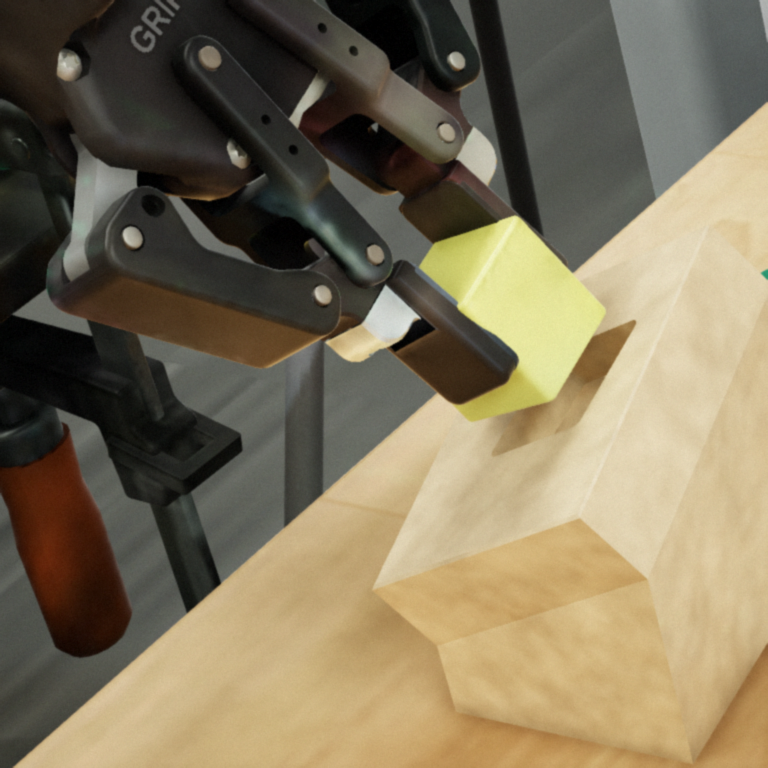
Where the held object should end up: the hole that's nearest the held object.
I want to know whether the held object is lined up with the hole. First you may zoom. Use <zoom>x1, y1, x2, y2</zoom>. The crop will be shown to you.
<zoom>300, 200, 660, 560</zoom>
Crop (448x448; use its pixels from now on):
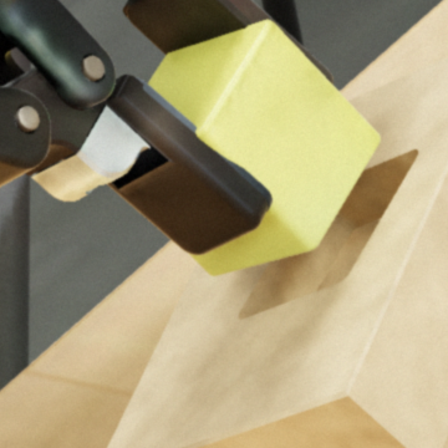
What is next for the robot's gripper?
Swing the held object's rear end 3° down in the image and 5° away from the camera, pivoting on its leading end. Then guide it straight in.
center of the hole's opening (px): (327, 234)
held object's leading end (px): (296, 208)
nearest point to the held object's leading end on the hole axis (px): (297, 207)
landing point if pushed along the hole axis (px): (326, 235)
